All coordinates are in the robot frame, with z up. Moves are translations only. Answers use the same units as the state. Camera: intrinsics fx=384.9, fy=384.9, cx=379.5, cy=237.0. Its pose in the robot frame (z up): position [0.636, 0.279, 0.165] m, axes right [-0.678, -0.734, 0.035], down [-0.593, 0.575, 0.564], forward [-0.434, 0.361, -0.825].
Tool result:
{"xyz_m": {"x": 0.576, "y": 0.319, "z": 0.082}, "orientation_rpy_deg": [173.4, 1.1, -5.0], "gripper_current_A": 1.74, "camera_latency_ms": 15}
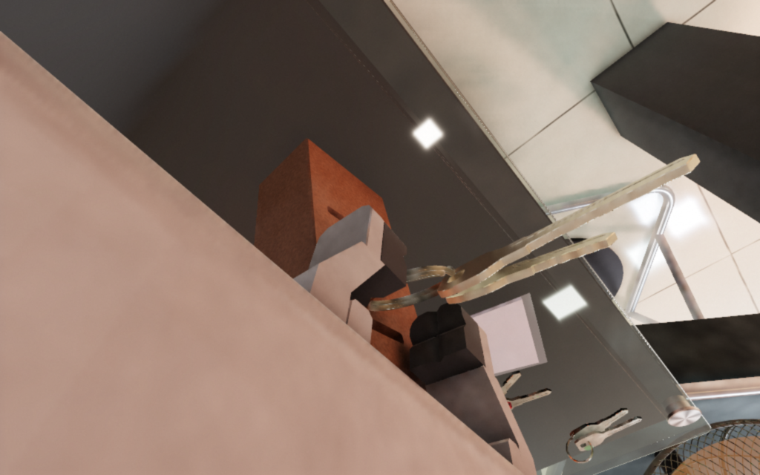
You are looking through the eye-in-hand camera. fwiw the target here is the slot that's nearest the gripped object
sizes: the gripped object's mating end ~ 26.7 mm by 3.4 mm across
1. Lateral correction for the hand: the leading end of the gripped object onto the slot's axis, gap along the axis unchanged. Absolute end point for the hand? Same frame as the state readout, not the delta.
{"x": 0.572, "y": 0.319, "z": 0.085}
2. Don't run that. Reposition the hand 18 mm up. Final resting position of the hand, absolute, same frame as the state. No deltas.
{"x": 0.576, "y": 0.319, "z": 0.100}
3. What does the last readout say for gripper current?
1.74 A
